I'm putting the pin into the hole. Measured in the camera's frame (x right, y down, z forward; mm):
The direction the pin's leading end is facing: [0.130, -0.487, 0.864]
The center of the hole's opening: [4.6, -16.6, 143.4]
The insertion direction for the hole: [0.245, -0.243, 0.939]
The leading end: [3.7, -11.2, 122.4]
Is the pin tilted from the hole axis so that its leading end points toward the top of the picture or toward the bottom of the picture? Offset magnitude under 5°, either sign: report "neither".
Up
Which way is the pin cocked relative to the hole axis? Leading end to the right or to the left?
Left
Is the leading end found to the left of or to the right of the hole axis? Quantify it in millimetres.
Right, 4.4 mm
